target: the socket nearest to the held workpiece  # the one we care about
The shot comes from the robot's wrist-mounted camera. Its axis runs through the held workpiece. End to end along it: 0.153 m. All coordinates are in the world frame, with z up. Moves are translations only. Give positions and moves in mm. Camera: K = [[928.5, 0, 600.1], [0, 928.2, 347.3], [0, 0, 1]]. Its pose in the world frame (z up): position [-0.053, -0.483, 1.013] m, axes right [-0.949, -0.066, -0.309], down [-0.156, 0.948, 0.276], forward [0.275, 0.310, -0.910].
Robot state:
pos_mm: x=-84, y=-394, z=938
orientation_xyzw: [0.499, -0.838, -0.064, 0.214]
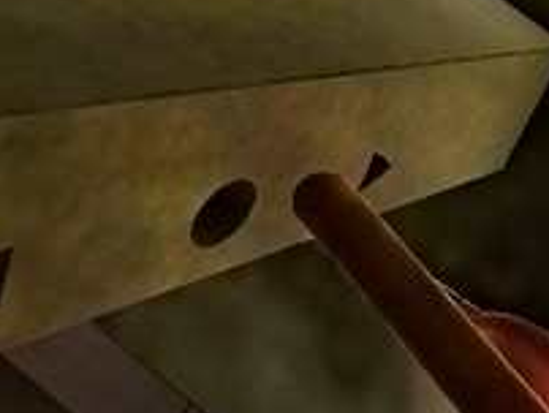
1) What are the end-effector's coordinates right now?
x=-84, y=-394, z=938
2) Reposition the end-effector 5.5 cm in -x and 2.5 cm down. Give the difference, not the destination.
x=-55, y=0, z=-25
